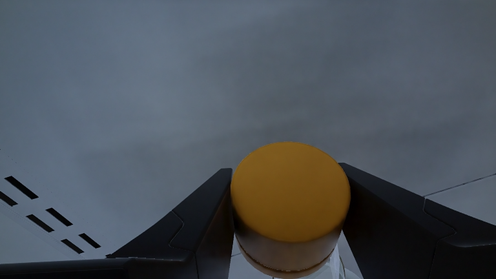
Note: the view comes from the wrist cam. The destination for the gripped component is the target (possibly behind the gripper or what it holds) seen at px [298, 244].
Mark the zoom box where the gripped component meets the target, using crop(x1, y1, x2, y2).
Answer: crop(210, 99, 390, 279)
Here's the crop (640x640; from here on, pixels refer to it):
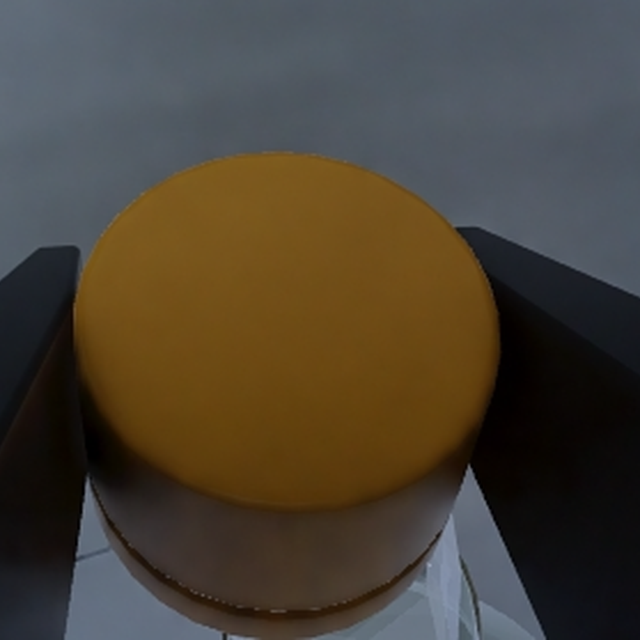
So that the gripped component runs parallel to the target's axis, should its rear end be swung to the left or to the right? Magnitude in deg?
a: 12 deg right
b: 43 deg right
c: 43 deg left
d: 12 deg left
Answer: d
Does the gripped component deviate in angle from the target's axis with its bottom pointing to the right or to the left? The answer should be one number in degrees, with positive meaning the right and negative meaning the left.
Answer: -12
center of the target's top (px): [316, 518]
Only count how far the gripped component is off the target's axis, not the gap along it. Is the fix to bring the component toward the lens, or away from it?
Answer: Away from the lens, 2 mm.
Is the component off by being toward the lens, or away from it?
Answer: Toward the lens, 2 mm.
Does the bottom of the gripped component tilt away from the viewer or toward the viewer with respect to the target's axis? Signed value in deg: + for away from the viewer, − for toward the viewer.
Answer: 6
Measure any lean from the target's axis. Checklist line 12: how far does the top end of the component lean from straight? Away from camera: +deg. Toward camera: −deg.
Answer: -6°
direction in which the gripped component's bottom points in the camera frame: [0.04, 0.67, 0.74]
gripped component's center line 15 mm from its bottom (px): [276, 376]
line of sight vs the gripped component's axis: 27 deg
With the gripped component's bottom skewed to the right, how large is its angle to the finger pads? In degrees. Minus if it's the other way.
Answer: 0
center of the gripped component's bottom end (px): [267, 458]
